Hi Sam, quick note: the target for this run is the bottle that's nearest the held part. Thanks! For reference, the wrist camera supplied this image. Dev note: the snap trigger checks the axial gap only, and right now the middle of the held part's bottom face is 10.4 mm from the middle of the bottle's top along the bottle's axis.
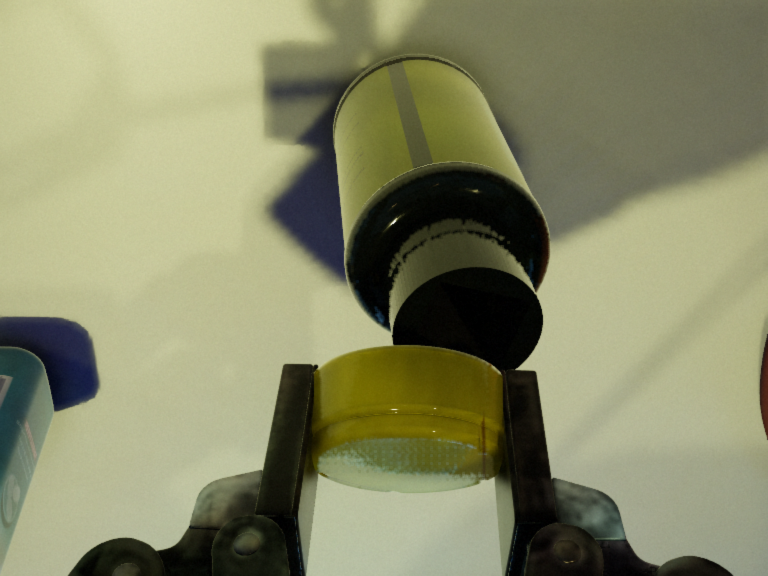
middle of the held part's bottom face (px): [407, 386]
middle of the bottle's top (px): [467, 330]
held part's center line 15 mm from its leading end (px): [406, 457]
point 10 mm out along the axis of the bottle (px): [476, 360]
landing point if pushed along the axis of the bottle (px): [402, 354]
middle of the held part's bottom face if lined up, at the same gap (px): [476, 361]

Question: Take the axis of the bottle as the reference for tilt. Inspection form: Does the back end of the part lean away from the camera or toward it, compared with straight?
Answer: The back end leans 25° away from the camera.

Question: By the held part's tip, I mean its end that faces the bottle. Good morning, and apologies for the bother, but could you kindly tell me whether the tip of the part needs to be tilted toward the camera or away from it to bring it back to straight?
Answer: Away

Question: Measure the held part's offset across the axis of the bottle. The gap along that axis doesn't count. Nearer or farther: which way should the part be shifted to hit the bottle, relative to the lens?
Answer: Nearer

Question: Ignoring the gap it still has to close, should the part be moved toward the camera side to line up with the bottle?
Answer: Yes

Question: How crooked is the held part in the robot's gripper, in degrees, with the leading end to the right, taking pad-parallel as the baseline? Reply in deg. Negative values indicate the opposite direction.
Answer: -1

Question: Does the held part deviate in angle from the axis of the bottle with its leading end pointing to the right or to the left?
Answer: right

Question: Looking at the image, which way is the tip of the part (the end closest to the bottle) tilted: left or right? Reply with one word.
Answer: right

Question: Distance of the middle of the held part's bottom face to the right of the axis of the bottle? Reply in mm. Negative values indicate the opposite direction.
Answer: -14.9

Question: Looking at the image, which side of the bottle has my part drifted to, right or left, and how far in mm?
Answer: Left, 14.9 mm
